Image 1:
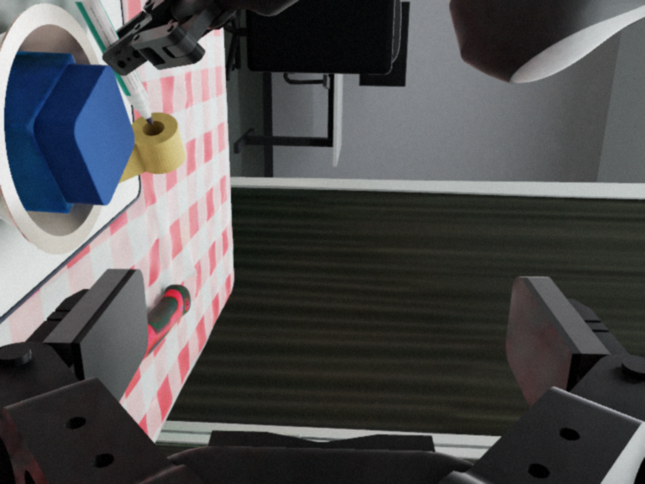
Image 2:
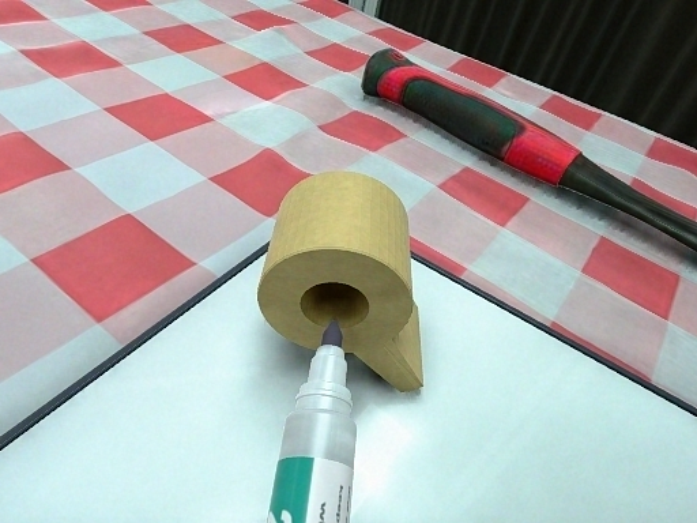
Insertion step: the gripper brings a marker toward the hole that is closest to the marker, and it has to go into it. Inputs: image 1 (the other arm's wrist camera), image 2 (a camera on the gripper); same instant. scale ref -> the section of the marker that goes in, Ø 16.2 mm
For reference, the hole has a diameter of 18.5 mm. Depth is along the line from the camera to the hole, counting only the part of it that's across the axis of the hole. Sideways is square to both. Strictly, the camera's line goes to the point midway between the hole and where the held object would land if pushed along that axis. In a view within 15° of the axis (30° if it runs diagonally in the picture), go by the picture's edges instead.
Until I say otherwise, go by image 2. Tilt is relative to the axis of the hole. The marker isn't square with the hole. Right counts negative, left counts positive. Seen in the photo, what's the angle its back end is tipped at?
2°

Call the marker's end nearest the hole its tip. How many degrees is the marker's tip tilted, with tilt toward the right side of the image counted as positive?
2°

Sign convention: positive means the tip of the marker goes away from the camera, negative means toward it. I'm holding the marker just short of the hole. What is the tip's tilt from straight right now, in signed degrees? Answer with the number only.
-10
